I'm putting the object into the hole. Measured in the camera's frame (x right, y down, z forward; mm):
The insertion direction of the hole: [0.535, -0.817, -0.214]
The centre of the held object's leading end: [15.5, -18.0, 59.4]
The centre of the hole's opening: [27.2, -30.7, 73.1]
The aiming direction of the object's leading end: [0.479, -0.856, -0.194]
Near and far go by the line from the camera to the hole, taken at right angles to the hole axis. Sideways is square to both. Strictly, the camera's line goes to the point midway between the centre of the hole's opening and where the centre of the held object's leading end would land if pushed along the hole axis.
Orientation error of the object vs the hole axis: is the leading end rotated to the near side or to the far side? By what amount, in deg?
1° to the far side

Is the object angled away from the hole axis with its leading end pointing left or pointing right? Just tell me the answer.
Left

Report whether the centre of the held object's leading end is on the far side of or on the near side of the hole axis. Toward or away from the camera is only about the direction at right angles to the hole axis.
Near side
